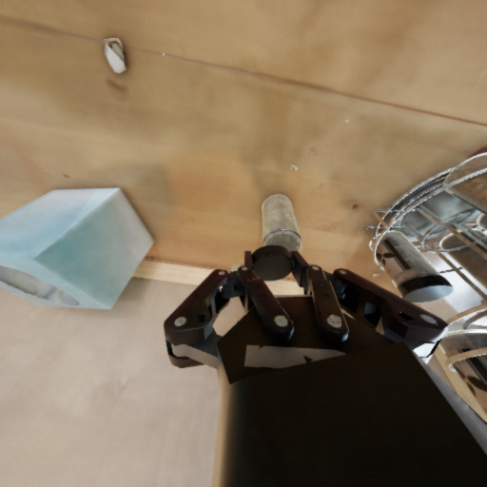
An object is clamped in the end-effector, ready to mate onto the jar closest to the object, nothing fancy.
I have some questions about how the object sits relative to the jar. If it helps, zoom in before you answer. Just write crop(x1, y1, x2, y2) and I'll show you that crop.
crop(230, 180, 350, 300)
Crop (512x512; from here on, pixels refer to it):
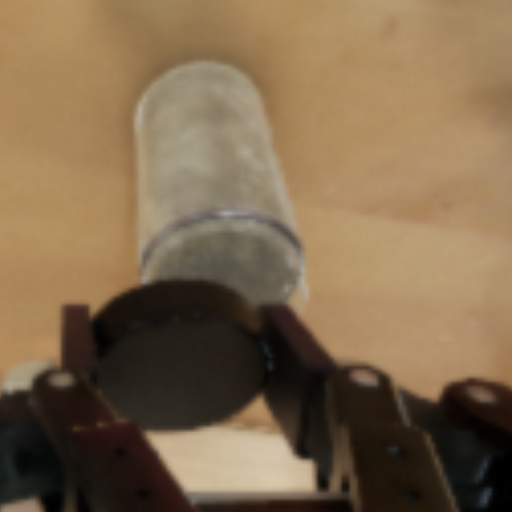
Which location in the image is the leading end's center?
[170, 342]
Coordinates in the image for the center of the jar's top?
[224, 305]
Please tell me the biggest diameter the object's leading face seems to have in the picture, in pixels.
180 px
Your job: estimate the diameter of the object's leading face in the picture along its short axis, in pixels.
116 px
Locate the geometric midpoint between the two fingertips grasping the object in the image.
[168, 333]
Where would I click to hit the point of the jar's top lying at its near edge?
[221, 247]
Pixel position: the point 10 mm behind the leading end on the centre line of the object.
[176, 373]
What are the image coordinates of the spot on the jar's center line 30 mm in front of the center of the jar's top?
[238, 405]
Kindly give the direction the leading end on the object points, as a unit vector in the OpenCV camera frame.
[-0.02, -0.68, 0.73]
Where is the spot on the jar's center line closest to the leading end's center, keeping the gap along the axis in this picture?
[228, 332]
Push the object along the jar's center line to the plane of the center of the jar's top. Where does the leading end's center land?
[168, 315]
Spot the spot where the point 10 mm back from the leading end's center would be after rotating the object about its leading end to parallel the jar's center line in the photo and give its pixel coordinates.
[172, 374]
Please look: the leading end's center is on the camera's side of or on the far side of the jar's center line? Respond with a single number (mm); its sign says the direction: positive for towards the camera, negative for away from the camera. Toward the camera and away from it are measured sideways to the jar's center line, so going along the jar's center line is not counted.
-2.1
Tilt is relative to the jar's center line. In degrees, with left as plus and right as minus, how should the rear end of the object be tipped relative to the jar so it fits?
+6°
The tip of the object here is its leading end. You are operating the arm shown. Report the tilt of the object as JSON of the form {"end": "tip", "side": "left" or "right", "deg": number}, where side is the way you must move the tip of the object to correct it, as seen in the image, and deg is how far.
{"end": "tip", "side": "right", "deg": 6}
